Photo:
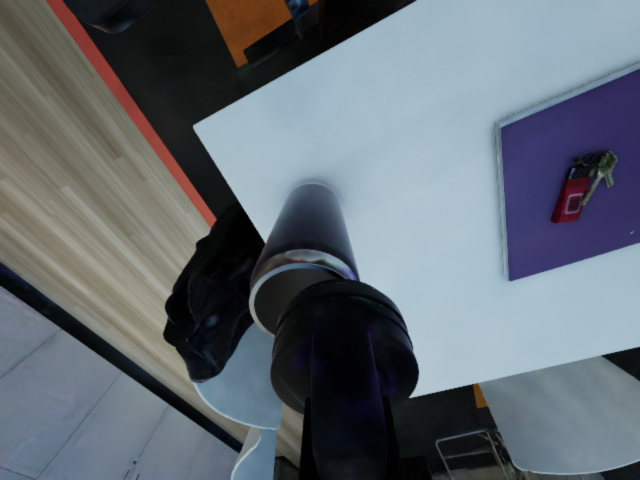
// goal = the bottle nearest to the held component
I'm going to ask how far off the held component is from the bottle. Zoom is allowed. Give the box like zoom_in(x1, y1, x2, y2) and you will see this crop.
zoom_in(210, 100, 590, 480)
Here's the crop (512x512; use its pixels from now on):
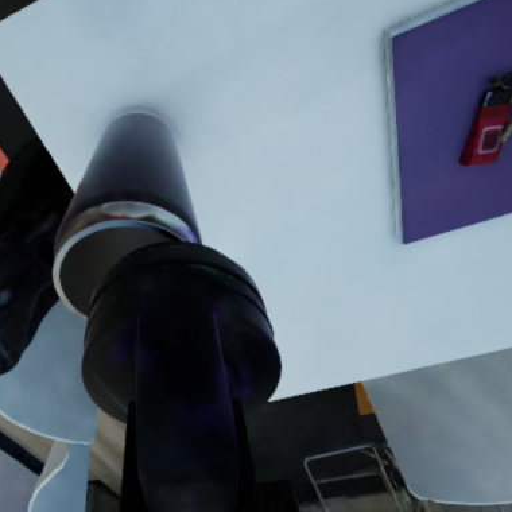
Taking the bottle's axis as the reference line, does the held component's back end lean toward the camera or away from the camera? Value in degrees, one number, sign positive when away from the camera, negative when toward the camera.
-2
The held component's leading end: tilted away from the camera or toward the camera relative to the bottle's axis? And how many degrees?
Away, 2°
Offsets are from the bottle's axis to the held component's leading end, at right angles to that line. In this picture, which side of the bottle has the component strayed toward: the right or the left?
It has strayed toward the right.
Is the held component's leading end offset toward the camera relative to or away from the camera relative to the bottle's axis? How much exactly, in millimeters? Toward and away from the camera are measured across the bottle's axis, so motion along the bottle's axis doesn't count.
Toward, 1 mm
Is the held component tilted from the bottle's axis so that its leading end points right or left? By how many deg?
Right, 1°
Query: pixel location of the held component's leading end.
(173, 300)
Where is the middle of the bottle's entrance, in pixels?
(126, 282)
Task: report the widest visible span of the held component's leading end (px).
145 px
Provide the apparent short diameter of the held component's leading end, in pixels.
107 px
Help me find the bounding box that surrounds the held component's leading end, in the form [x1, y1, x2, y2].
[101, 241, 247, 348]
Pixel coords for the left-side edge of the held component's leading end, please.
(101, 299)
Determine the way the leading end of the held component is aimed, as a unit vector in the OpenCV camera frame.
[0.01, -0.44, 0.90]
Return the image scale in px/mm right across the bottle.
1.9
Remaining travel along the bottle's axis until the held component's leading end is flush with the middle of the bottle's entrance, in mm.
13 mm
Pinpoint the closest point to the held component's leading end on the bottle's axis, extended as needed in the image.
(125, 302)
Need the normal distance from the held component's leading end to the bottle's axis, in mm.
23 mm
